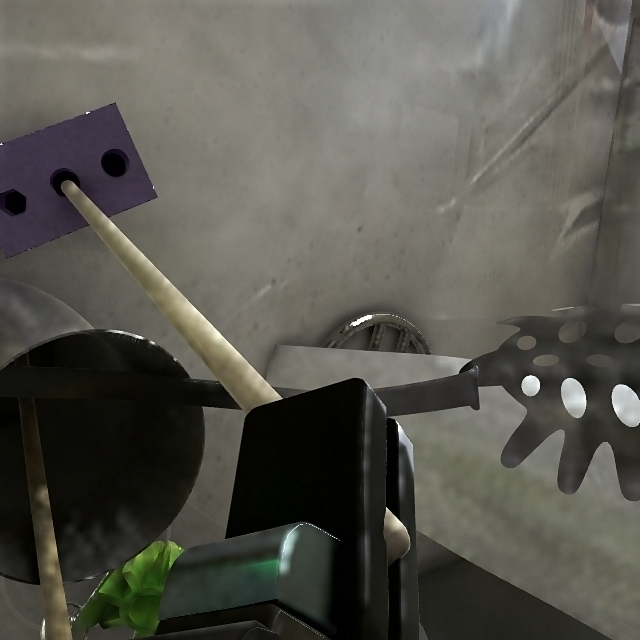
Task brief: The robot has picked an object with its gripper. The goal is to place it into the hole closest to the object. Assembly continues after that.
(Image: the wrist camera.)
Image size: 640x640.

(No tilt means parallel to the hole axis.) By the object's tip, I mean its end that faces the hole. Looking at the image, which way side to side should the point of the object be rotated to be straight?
Right

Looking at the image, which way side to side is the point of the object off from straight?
Left

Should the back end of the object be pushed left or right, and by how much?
Left, 10°

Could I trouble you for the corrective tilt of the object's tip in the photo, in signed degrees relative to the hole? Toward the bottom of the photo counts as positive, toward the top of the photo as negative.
+14°

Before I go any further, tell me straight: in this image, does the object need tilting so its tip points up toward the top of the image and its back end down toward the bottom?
No

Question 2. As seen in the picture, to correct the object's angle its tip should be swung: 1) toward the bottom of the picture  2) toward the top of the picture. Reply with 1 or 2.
1

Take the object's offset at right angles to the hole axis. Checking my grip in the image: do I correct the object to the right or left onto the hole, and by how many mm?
Left, 1 mm

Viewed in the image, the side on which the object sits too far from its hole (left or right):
Right

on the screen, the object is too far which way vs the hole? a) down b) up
a
